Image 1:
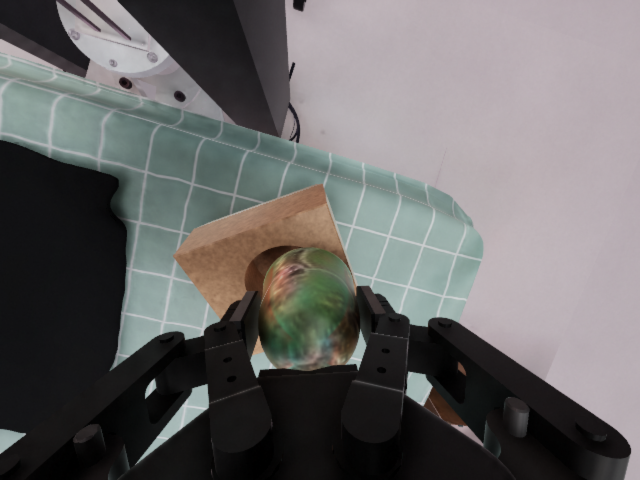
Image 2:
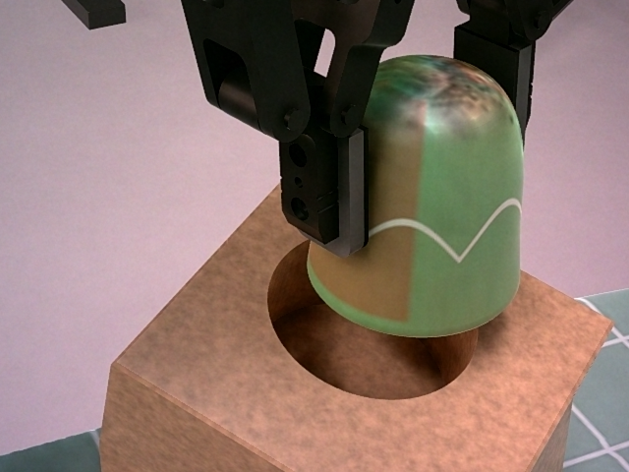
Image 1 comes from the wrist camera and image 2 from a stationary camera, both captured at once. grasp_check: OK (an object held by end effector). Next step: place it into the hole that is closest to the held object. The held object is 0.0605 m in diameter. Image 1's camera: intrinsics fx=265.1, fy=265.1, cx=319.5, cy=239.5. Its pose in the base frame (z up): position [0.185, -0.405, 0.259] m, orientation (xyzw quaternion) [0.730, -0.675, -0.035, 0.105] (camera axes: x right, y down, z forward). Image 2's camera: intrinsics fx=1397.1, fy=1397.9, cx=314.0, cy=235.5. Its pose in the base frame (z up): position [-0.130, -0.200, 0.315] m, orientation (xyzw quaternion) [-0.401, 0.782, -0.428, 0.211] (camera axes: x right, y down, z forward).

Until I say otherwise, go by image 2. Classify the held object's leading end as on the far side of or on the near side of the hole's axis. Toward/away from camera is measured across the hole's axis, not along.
far side
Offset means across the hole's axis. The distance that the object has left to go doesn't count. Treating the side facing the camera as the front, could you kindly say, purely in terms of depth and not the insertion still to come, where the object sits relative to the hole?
Behind it
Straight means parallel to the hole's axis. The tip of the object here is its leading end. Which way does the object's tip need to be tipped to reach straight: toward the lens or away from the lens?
Away from the lens, by 7°.
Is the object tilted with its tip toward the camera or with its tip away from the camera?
It's tilted 7° with its tip toward the camera.
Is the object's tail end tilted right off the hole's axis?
no
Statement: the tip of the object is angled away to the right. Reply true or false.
true
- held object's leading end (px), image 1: [308, 289]
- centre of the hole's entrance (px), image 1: [289, 283]
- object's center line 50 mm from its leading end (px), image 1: [309, 334]
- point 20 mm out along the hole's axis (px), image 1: [287, 302]
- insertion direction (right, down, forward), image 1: [-0.06, -0.49, 0.87]
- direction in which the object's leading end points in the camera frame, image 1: [-0.05, -0.25, 0.97]
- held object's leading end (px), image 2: [413, 269]
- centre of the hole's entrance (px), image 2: [373, 310]
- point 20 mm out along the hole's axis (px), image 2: [390, 265]
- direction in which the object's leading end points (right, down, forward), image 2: [-0.02, 0.80, 0.60]
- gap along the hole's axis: 9 mm
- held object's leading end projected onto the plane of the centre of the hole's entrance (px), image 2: [405, 289]
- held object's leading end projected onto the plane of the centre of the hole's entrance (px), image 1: [308, 281]
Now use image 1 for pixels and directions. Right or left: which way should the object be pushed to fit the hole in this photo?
It should be pushed to the left.
